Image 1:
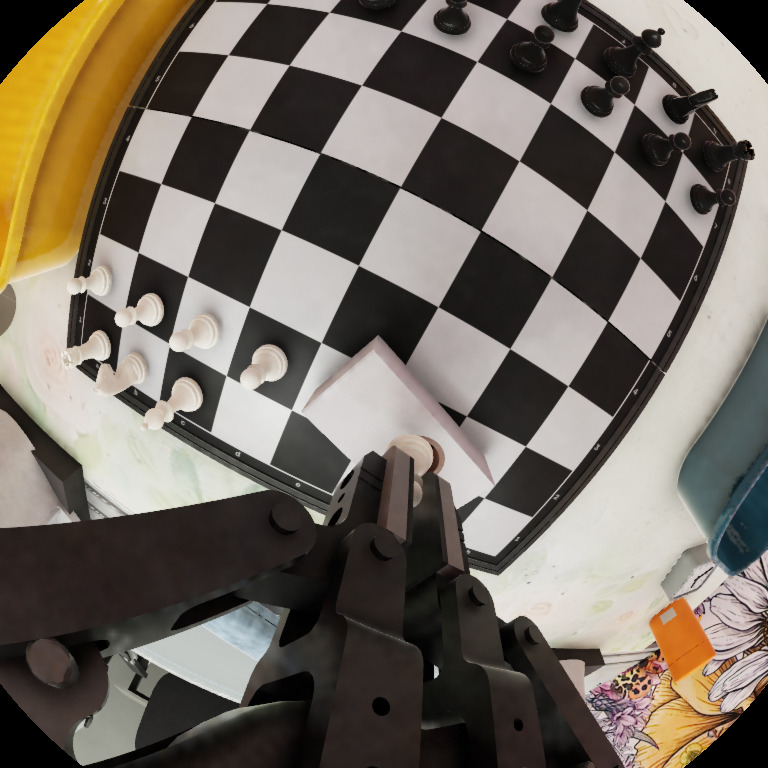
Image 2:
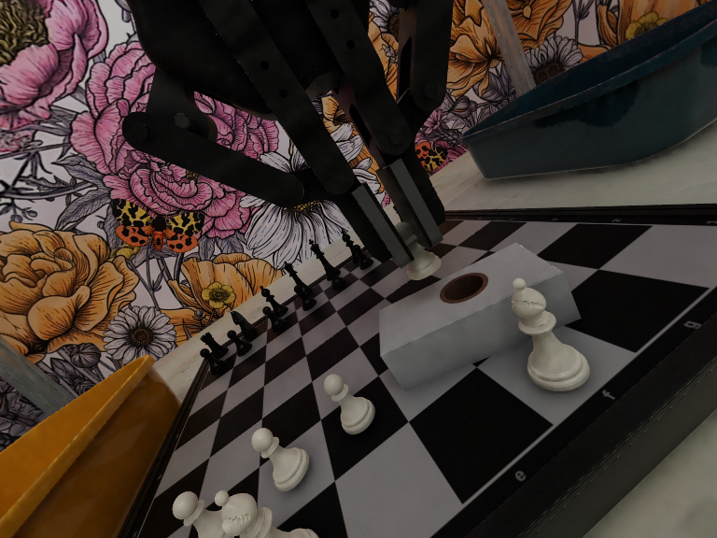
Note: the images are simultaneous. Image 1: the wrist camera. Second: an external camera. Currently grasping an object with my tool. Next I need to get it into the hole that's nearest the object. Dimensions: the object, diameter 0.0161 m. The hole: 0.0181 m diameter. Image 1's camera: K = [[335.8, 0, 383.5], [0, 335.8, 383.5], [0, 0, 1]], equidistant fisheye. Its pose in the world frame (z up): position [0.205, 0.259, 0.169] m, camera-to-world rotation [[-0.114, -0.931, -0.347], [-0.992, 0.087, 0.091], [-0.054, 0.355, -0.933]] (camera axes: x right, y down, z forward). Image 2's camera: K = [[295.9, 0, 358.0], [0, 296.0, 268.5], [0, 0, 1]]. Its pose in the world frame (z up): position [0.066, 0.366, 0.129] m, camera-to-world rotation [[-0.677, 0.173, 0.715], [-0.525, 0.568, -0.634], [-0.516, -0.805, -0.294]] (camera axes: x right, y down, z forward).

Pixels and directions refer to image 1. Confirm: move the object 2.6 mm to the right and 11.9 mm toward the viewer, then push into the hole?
No. That move goes the wrong way. Shift the object 2.6 mm to the right and 11.9 mm away from the viewer. Then slide it straight in.
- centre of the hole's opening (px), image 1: (416, 460)
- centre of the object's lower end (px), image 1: (409, 453)
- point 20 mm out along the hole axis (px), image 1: (418, 492)
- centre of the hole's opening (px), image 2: (463, 287)
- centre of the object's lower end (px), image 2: (425, 270)
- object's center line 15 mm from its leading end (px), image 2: (410, 243)
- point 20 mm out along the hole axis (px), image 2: (443, 251)
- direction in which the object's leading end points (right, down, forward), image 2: [0.53, 0.79, 0.30]
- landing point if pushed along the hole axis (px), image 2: (438, 293)
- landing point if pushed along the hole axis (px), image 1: (408, 434)
